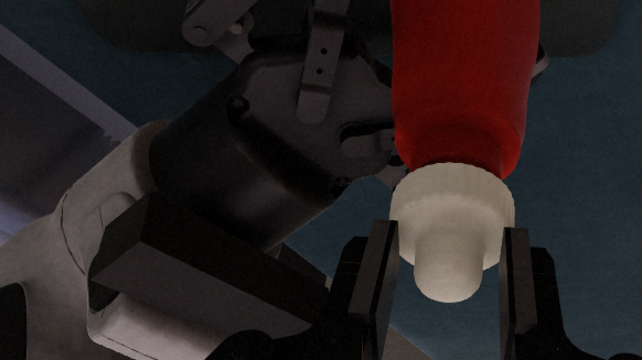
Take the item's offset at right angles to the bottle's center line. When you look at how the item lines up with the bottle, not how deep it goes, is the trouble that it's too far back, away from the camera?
Yes

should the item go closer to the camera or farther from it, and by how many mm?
closer to the camera, 2.1 mm

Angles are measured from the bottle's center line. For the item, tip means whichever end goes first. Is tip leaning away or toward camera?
away

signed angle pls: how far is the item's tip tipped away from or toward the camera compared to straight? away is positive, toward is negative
+9°

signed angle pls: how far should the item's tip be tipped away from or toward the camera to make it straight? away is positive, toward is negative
-9°
